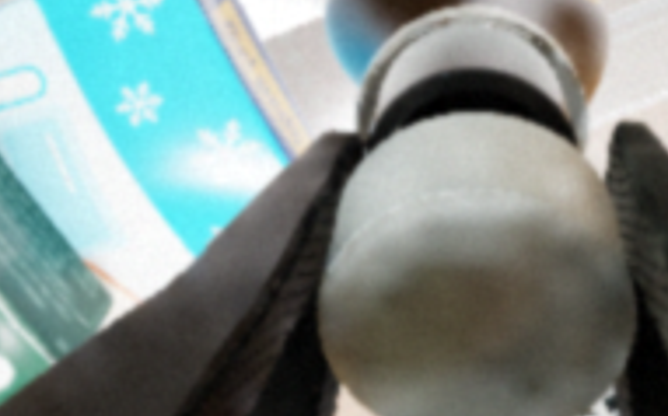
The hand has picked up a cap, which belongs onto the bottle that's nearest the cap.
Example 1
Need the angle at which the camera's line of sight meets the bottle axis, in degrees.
26
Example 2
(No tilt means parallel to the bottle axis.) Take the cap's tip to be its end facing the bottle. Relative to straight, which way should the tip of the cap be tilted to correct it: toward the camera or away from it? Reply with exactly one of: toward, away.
away
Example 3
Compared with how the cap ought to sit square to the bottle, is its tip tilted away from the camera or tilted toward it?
Toward it
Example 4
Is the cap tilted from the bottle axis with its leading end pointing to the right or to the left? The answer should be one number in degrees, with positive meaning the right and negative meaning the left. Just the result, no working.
1
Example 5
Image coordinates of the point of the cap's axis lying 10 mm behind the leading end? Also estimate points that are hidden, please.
[476, 301]
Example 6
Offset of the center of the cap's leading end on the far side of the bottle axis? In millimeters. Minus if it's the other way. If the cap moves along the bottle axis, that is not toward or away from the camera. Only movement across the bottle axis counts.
5.5
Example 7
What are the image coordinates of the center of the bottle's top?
[472, 172]
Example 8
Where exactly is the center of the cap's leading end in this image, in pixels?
[476, 236]
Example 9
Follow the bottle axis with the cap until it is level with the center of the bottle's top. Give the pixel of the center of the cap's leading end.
[475, 216]
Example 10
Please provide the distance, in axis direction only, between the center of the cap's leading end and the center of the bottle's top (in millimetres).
4.1
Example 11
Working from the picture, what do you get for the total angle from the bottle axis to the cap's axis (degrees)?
7
